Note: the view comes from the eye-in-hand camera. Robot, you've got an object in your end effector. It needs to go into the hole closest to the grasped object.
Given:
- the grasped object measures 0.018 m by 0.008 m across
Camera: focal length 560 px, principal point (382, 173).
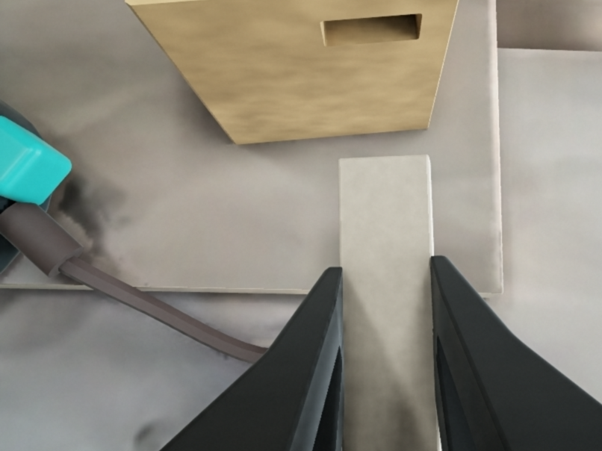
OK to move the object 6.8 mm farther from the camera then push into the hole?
No. That move goes the wrong way. Swing the object's rear end 4° right and 7° closer to the camera, pivoting on its leading end. Turn it 8° clockwise, as seen from its rear end. Shift the object 6.8 mm closer to the camera. Then slide it straight in.
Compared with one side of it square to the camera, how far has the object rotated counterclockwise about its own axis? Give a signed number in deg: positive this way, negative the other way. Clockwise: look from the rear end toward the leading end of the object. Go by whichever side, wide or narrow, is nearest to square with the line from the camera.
7
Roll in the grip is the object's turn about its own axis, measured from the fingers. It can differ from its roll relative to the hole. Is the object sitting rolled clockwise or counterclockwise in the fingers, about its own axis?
Counterclockwise
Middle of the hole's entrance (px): (371, 30)
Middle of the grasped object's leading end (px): (385, 159)
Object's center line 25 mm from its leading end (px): (388, 284)
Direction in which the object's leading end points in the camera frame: [-0.03, -0.99, 0.16]
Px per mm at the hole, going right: 4.9
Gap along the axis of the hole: 25.5 mm
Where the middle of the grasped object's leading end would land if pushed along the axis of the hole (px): (374, 47)
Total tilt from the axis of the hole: 8°
